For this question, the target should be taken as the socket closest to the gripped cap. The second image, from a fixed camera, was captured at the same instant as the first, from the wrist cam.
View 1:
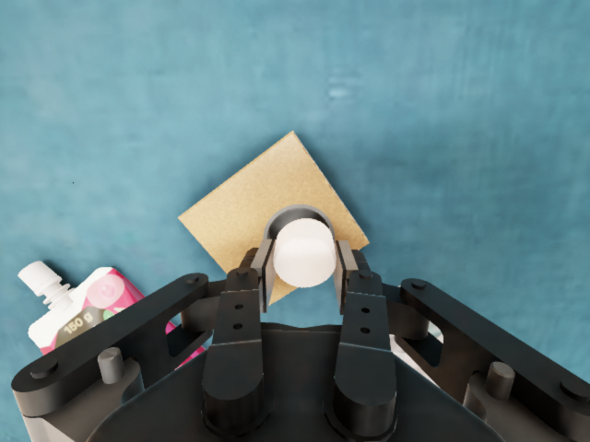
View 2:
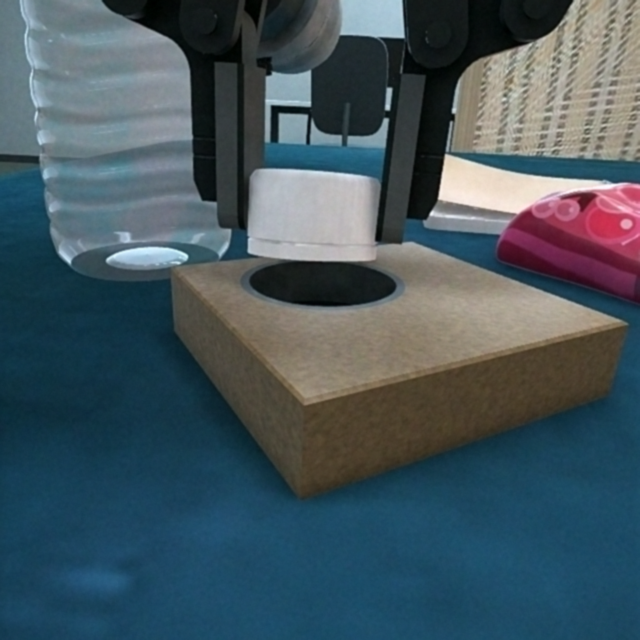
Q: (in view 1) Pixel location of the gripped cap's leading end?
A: (304, 242)
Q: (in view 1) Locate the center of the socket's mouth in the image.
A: (298, 238)
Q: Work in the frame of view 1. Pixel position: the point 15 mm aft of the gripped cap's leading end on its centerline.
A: (304, 258)
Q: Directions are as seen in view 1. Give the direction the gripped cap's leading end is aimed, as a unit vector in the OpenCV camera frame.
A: [0.04, -0.47, 0.88]
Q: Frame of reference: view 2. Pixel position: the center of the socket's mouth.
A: (323, 281)
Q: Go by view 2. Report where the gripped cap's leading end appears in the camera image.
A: (311, 257)
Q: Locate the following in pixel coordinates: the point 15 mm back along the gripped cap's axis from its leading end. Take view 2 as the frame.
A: (315, 196)
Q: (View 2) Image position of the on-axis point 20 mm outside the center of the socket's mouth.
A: (326, 202)
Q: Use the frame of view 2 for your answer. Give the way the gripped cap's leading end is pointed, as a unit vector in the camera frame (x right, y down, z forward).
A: [-0.08, 0.98, 0.21]
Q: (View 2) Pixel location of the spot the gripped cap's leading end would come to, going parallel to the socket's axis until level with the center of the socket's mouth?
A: (310, 279)
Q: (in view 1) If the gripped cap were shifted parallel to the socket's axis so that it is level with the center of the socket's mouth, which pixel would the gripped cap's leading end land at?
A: (304, 239)
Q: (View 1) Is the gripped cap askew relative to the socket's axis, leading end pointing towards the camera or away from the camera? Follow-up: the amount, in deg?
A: 10.4° towards
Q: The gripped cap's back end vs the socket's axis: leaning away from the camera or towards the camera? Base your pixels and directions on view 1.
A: away
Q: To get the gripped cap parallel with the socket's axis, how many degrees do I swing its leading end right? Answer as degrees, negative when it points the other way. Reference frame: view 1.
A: -0.7
